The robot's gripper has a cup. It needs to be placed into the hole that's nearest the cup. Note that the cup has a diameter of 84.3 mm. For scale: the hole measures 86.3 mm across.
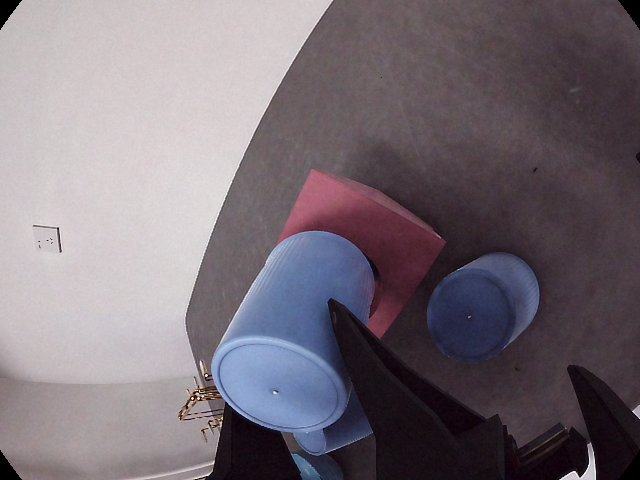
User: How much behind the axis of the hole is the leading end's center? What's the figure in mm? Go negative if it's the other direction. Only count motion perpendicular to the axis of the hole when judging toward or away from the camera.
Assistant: -13.4
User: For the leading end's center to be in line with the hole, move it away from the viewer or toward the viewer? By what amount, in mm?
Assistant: 13.4 mm away
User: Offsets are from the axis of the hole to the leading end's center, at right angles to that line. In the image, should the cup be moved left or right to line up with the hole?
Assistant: Right
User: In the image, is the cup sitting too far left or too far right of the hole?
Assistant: Left
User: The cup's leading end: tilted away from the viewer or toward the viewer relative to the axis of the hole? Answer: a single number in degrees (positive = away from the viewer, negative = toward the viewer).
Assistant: 0.6
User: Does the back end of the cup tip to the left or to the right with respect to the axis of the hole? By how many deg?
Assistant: 0.6° right
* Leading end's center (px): x=317, y=286
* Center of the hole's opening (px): x=332, y=290
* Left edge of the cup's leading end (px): x=264, y=267
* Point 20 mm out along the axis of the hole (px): x=329, y=300
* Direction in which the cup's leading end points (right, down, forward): [0.15, -0.24, 0.96]
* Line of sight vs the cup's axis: 25.8°
